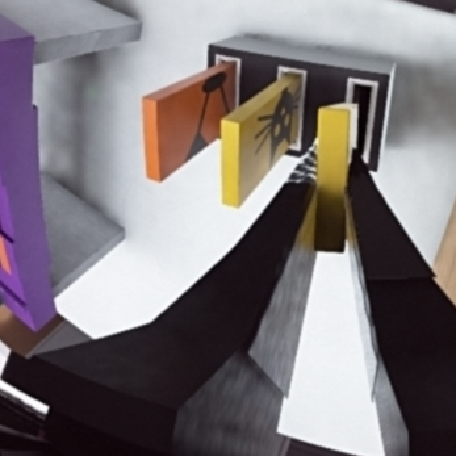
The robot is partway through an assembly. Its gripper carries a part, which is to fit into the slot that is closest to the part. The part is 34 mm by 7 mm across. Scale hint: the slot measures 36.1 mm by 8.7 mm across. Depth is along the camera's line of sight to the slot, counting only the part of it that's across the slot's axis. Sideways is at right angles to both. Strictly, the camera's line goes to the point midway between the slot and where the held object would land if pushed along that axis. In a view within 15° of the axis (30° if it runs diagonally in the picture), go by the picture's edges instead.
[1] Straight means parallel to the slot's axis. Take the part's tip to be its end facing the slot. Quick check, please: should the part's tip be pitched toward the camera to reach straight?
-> Yes
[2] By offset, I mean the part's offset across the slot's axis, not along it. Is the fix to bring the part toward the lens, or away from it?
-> Toward the lens, 4.3 mm.
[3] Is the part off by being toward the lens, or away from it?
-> Away from the lens, 4.3 mm.
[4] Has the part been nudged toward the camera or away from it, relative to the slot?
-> Away from it
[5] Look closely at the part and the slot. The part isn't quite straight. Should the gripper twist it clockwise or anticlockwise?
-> clockwise
